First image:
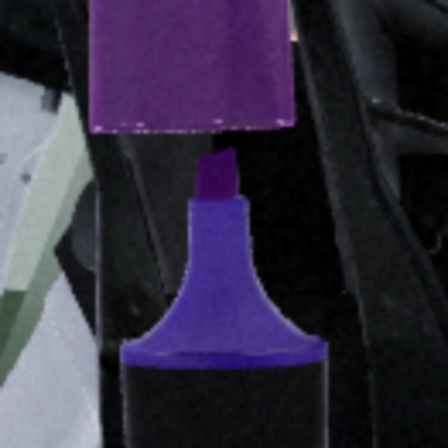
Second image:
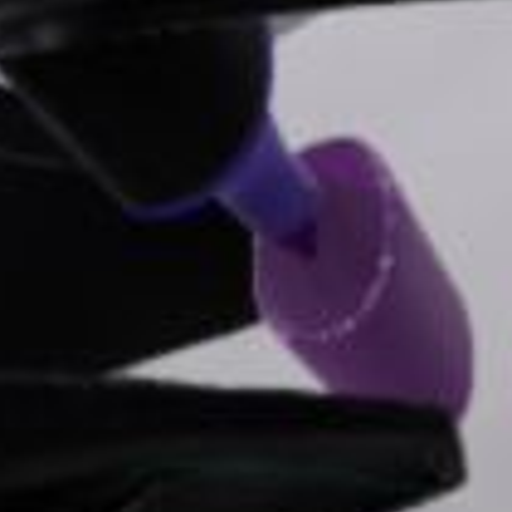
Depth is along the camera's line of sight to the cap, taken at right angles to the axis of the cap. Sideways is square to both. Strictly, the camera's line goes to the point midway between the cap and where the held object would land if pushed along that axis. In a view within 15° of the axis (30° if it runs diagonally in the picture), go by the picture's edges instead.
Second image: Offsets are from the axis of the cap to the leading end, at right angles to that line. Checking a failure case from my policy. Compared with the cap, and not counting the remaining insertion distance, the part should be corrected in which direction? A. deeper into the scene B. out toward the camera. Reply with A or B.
A

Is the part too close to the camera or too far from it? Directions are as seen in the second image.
Too close

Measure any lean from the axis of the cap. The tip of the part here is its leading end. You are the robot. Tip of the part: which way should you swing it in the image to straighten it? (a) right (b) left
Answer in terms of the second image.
b
